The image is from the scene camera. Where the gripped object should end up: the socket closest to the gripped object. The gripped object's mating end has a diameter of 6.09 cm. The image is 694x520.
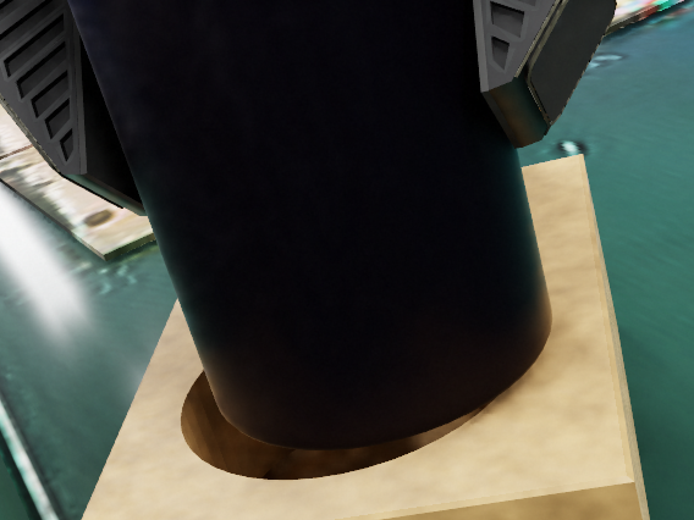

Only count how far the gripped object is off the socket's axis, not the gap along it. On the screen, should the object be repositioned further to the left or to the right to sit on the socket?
It should be repositioned further to the left.
